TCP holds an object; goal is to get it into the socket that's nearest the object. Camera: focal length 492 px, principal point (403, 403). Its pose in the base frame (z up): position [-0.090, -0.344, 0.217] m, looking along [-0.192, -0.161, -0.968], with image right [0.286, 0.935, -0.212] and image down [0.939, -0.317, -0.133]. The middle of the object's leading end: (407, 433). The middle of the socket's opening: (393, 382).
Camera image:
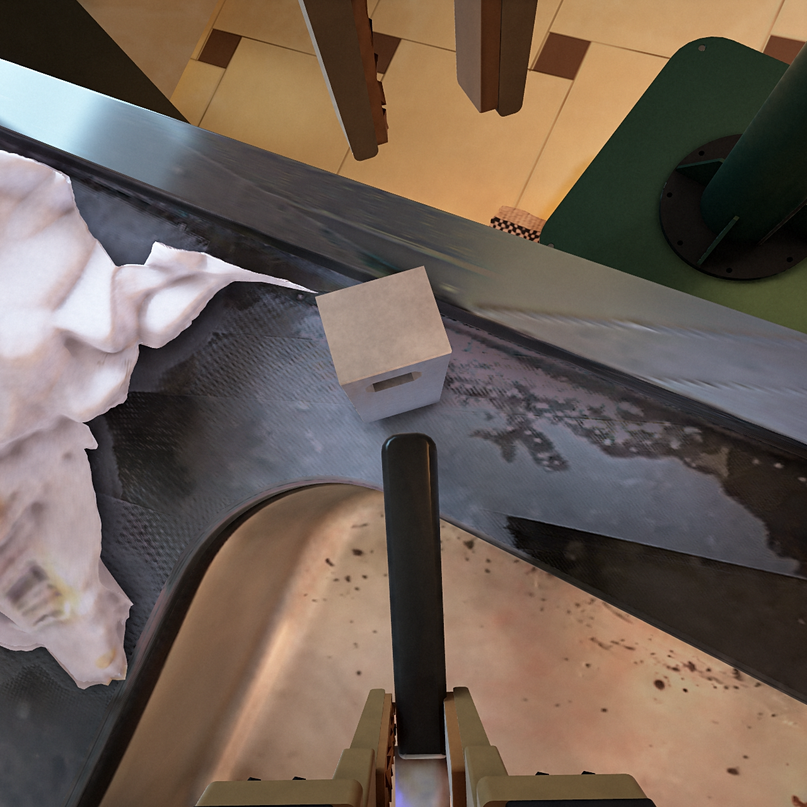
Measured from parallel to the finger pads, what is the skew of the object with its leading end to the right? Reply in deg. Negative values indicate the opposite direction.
-1
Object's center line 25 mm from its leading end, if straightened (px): (430, 509)
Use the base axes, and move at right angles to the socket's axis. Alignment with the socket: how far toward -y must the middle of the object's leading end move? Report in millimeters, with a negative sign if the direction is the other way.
-0.6
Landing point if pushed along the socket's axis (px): (392, 382)
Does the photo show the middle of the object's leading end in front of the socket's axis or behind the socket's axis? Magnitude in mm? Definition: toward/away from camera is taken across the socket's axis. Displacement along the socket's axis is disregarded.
0.5 mm behind
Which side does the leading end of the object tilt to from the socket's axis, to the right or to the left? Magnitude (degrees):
14° right
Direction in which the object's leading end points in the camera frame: [-0.04, -0.97, 0.26]
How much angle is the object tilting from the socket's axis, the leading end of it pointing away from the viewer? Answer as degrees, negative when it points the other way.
4
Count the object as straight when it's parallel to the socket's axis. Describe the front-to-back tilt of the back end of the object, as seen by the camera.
Leaning toward the camera
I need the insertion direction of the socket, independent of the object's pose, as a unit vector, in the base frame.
[-1.00, 0.00, 0.00]
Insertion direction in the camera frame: [-0.29, -0.94, 0.19]
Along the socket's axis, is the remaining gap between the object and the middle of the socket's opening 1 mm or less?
No
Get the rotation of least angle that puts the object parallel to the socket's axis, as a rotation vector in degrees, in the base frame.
[0, 6, 13]
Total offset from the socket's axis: 0.7 mm
